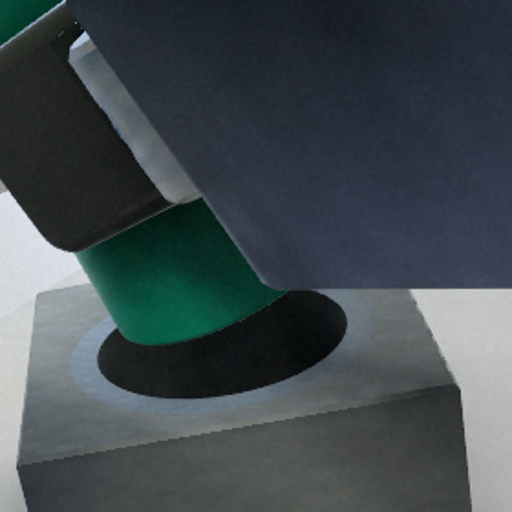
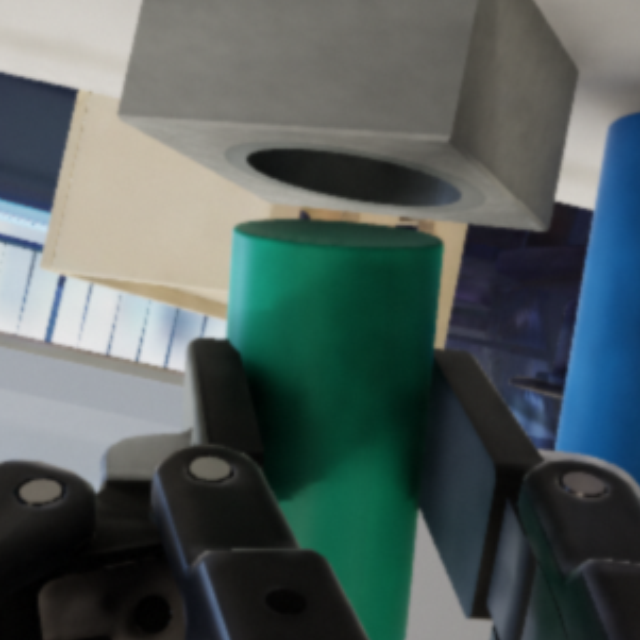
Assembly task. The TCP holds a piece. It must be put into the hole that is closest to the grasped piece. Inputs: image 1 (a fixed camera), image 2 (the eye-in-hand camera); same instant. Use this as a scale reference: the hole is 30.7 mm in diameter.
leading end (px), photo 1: (228, 273)
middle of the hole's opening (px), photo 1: (220, 337)
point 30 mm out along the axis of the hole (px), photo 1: (178, 99)
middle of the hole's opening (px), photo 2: (351, 179)
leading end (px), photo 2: (337, 232)
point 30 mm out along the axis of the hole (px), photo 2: (310, 384)
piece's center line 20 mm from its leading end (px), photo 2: (326, 369)
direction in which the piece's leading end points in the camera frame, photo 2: [0.05, -0.98, -0.18]
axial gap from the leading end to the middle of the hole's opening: 8.3 mm
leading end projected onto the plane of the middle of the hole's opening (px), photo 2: (348, 175)
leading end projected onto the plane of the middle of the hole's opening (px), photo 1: (239, 335)

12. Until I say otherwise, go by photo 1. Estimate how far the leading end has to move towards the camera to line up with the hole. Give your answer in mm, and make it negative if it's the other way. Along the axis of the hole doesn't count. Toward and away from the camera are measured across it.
-0.4

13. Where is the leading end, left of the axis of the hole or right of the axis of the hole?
right

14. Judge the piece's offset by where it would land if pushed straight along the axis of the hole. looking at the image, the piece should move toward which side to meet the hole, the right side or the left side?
the left side

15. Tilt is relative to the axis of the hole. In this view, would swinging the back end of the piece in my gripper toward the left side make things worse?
Yes

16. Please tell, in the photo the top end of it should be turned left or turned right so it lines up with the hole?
right

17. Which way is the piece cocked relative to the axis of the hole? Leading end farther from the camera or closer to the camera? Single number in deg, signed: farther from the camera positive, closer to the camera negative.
0

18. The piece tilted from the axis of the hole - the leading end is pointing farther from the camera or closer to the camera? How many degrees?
0 deg
